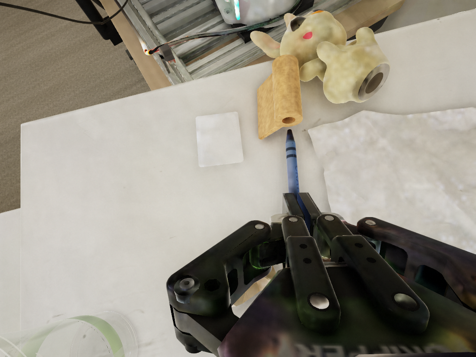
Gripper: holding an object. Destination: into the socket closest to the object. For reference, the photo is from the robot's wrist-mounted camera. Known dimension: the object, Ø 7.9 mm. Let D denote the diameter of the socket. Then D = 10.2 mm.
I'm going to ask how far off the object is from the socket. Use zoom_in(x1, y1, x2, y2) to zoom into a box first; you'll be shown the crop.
zoom_in(240, 90, 340, 190)
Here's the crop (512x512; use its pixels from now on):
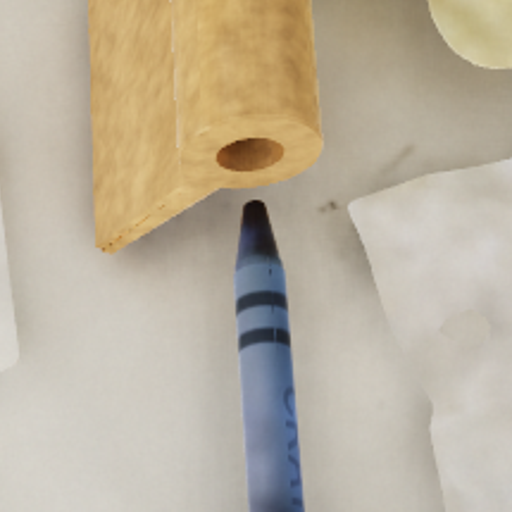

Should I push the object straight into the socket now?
Not yet. Tilt the object's back end 4° away from the camera, pivoting on its leading end. Move the object 8.4 mm toward the camera. Then guide it straight in.
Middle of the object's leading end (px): (254, 204)
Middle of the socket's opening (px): (249, 155)
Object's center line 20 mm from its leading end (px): (262, 319)
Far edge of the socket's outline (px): (251, 171)
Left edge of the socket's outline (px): (215, 159)
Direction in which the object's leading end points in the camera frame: [0.01, -0.94, 0.33]
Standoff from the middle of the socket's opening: 4.0 mm
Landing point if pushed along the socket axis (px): (252, 181)
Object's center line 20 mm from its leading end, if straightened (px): (262, 323)
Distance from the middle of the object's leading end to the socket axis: 8.4 mm
